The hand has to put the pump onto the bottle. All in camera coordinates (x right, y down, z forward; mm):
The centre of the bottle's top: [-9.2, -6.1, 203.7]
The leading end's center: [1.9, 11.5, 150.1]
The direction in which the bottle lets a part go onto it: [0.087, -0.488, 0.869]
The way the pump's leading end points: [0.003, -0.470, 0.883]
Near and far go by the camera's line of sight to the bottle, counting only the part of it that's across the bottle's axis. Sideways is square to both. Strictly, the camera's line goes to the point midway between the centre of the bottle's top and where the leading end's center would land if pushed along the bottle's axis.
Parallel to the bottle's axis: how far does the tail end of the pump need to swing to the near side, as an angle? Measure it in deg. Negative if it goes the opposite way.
-2

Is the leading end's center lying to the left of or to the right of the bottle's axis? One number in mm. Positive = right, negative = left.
13.6

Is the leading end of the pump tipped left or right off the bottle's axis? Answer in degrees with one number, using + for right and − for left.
-4

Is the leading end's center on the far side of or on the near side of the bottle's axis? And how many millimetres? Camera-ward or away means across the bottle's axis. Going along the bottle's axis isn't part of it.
Near side, 13.8 mm
